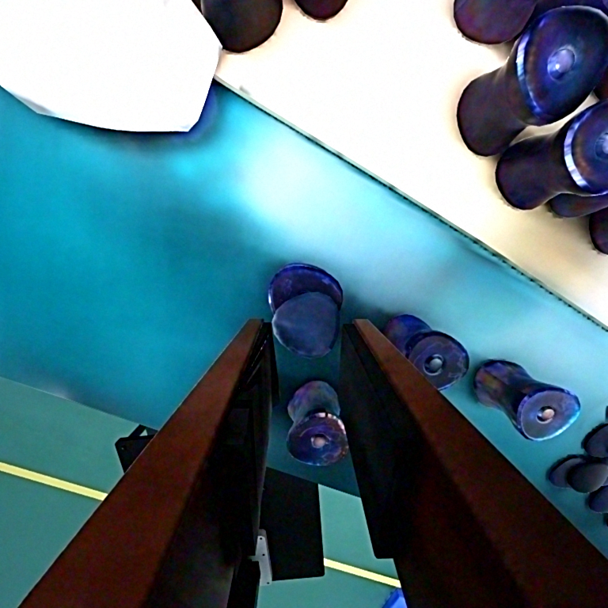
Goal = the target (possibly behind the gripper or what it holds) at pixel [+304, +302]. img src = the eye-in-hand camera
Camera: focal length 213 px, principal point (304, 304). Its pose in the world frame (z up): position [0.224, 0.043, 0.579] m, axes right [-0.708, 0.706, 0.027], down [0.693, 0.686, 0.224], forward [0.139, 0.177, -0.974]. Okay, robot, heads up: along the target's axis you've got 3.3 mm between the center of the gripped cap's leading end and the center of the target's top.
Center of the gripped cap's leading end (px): (307, 324)
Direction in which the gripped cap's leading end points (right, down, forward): [-0.03, -0.12, 0.99]
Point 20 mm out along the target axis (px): (307, 322)
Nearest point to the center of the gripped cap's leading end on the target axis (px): (304, 304)
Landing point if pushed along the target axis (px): (307, 321)
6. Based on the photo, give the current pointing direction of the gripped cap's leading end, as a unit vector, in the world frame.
[0.07, 0.07, -0.99]
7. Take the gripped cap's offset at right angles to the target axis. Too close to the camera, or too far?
Too far.
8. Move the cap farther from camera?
No
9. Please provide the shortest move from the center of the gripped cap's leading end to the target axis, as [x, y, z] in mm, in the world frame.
[-3.7, -4.9, 0.0]
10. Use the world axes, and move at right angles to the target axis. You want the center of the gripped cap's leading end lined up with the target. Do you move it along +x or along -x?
-x
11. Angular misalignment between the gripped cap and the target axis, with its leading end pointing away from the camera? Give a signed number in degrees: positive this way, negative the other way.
6
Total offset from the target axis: 6.2 mm
